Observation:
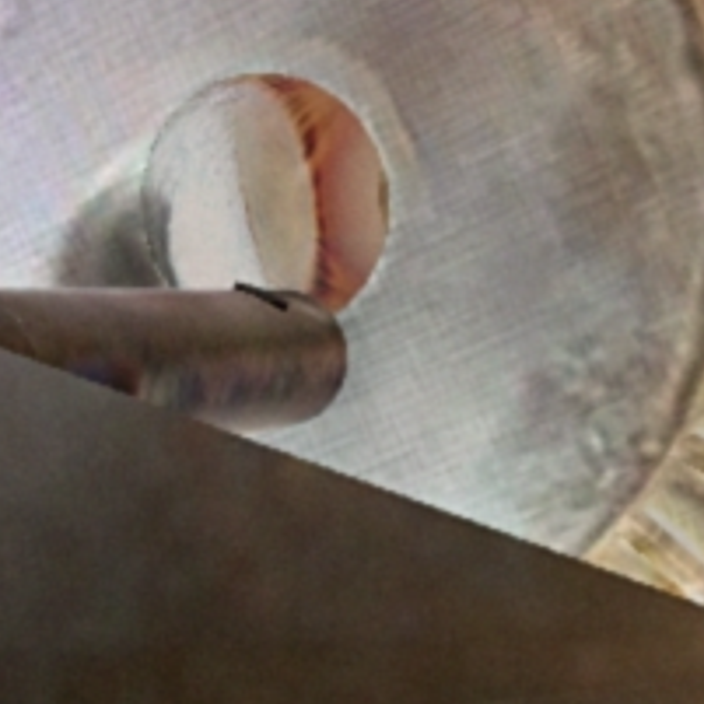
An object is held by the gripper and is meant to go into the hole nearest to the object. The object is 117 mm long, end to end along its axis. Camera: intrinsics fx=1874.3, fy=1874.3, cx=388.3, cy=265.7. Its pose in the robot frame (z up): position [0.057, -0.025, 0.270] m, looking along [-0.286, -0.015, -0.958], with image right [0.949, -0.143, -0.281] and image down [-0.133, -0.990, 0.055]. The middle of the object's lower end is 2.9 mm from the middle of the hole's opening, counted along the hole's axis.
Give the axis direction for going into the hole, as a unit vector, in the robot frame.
[0.00, 0.00, -1.00]

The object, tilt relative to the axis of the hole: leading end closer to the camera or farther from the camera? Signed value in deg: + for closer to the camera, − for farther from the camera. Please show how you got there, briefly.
If it were straight, the object would be seen about 20° from end-on
It's seen about 20° from end-on
Its back end leans 20 - 20 = 0°
=> 0

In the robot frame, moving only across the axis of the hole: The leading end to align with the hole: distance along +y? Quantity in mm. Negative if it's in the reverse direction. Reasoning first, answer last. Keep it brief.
Move down in the image ≈ -15.7 mm, along [0.04, -1.00, 0.00]
Move farther from the camera ≈ 0.3 mm, along [-1.00, -0.04, 0.00]
y: -15.7 × -1.0 + 0.3 × -0.04 = 15.7 mm
=> 15.7

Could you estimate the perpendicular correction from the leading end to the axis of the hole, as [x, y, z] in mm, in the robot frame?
[-0.9, 15.7, 0.0]

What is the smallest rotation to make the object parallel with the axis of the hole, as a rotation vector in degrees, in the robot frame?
[4, -1, 0]

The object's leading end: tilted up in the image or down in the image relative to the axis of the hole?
Down

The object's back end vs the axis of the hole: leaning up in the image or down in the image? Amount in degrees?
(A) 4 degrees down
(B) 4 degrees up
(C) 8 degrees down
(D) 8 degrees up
B

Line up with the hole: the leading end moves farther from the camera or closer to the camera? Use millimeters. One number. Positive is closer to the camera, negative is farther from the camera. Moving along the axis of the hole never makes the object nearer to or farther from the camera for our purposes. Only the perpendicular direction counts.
-0.3

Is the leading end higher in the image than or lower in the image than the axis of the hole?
Lower

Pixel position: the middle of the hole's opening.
(263, 205)

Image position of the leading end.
(284, 357)

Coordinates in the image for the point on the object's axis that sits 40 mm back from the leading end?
(119, 373)

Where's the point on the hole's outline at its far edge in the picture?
(142, 229)

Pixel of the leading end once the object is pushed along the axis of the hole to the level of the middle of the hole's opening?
(293, 354)
